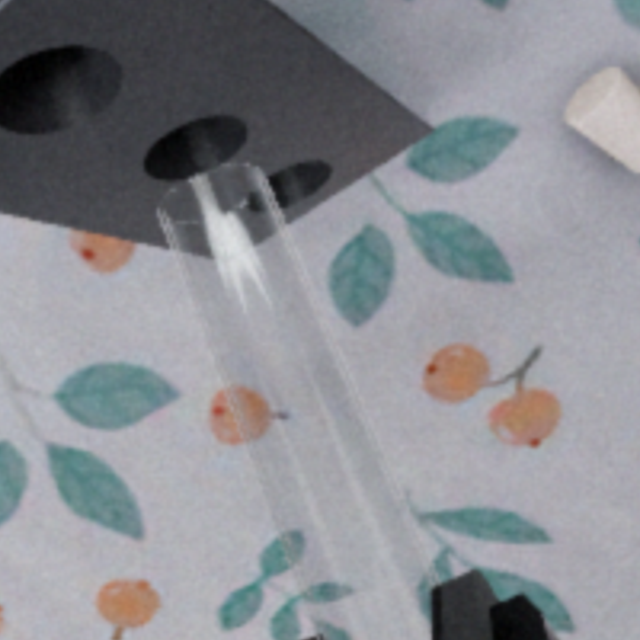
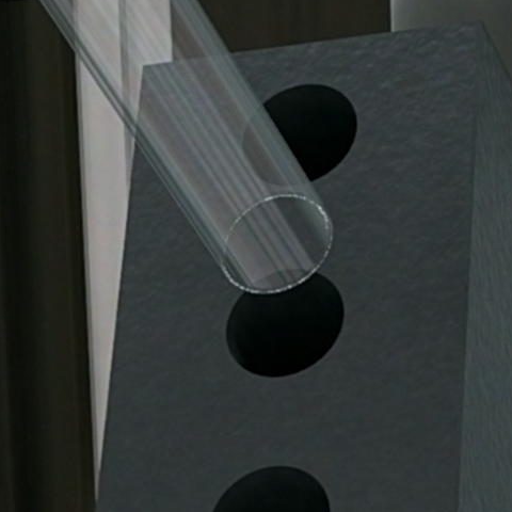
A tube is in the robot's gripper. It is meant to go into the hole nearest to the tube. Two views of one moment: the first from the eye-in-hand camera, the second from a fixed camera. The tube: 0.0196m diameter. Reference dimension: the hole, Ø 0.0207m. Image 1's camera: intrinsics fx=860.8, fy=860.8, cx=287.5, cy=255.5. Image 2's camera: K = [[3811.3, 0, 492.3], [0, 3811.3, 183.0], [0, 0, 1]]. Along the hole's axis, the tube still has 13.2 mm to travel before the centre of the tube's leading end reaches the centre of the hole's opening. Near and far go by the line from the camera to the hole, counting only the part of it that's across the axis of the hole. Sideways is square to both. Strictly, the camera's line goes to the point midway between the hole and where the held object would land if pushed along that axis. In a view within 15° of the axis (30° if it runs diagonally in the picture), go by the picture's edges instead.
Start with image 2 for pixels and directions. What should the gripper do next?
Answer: Shift the tube 5.9 mm left and 4.8 mm toward the camera. Then slide it straight in.
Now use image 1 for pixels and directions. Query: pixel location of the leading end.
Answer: x=211, y=194
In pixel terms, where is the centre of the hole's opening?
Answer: x=196, y=149
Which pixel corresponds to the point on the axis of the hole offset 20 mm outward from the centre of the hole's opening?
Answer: x=236, y=241
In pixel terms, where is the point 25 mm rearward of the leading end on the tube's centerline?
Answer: x=263, y=323
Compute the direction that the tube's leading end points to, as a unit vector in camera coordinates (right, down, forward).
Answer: [-0.37, -0.87, 0.33]
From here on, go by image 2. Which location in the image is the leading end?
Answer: x=276, y=242
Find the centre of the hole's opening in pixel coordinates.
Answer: x=284, y=322
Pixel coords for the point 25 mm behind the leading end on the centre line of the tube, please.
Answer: x=223, y=160
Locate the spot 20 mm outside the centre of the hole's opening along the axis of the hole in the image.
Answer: x=245, y=261
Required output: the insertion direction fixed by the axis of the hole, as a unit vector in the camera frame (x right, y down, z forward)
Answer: [0.28, 0.53, 0.80]
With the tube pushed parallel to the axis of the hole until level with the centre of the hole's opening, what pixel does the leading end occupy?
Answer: x=302, y=283
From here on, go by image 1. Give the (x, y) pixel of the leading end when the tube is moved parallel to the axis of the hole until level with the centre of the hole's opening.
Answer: x=184, y=132
